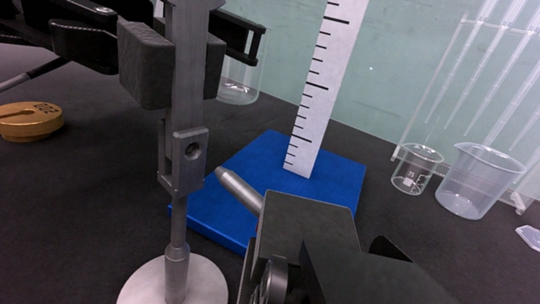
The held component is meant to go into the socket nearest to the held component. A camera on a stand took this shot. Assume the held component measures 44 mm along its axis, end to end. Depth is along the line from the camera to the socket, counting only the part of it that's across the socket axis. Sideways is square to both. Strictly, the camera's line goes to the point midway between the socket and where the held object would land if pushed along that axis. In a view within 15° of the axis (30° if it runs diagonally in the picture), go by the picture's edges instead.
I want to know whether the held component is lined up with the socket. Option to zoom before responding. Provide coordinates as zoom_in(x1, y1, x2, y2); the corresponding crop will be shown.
zoom_in(120, 120, 260, 260)
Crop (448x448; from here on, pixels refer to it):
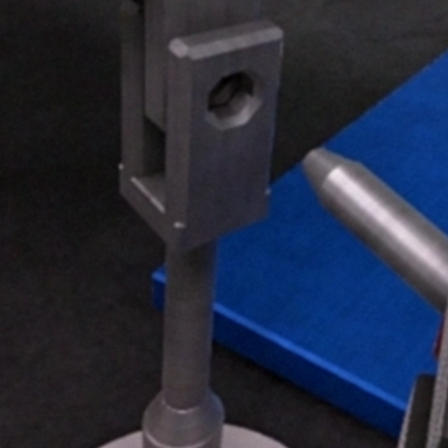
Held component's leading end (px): (312, 159)
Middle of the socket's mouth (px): (235, 98)
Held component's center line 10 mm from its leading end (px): (383, 221)
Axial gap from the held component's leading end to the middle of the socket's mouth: 15.2 mm
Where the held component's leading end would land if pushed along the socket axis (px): (220, 79)
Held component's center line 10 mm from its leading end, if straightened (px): (383, 220)

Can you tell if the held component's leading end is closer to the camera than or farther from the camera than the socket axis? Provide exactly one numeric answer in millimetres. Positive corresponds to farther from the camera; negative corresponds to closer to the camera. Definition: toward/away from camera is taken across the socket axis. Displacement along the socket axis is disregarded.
-3.4

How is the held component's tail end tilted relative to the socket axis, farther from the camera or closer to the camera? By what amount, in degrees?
1° farther
